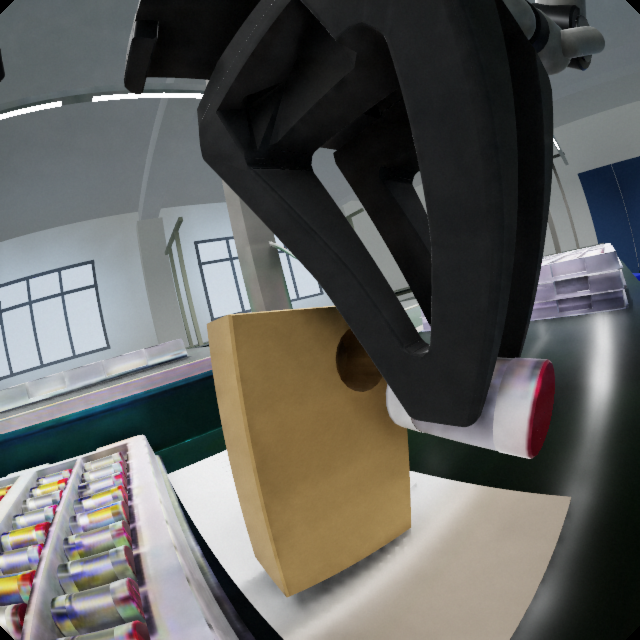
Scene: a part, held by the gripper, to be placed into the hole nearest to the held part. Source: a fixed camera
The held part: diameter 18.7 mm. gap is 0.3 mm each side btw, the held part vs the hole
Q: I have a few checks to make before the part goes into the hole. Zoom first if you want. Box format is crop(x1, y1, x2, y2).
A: crop(250, 200, 620, 570)
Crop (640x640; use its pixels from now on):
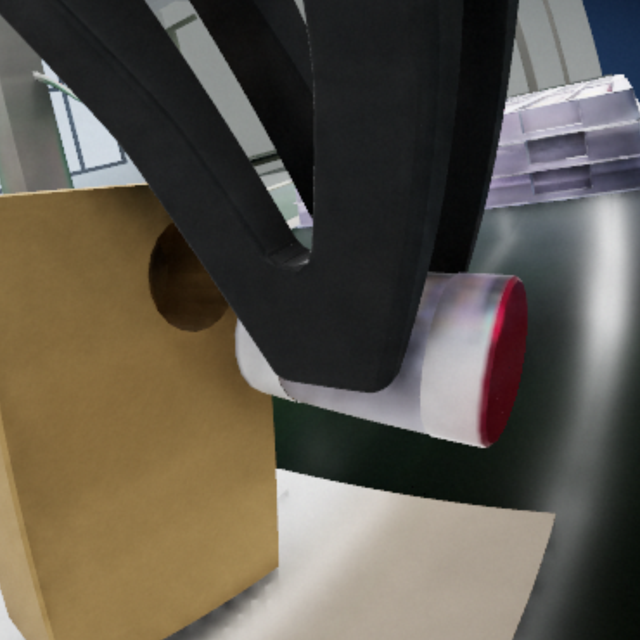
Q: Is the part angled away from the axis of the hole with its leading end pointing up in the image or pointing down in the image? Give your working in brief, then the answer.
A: Leading end at (276, 327)
30 mm back along its center line: (479, 359)
If it were straight, that would be at (477, 339)
The difference has a component of 20.3 px down in the image
At about 9.09 px/mm, that's 20.3 / 9.09 = 2.2 mm
Its rear end leans asin(2.2 / 30) = 4° that way, so its leading end points up in the image
So: Up
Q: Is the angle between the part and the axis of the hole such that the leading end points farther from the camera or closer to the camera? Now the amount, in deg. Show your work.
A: Leading end at (276, 327)
30 mm back along its center line: (479, 359)
If it were straight, that would be at (477, 339)
The difference has a component of 4.4 px farther from the camera
At about 2.81 px/mm, that's 4.4 / 2.81 = 1.6 mm
Its rear end leans asin(1.6 / 30) = 3° that way, so its leading end points closer to the camera
So: Closer, 3°
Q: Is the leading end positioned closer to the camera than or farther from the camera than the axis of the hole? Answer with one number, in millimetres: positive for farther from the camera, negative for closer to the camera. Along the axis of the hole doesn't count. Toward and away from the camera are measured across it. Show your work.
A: Leading end at (276, 327), hole at (195, 273)
Gap along the axis ≈ 17.2 mm
Pushed straight in, it lands at (198, 319)
Its miss has a component of 5.6 px farther from the camera
Scale that way ≈ 4.52 px/mm
Offset = 5.6 / 4.52 = 1.2 mm
So: +1.2
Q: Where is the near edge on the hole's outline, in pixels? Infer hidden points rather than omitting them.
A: (148, 269)
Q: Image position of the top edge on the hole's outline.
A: (199, 215)
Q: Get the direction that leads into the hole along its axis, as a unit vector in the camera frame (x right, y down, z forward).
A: [-0.54, 0.10, 0.84]
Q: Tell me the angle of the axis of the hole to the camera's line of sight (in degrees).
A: 41°
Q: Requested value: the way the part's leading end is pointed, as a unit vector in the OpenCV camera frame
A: [-0.57, 0.01, 0.82]
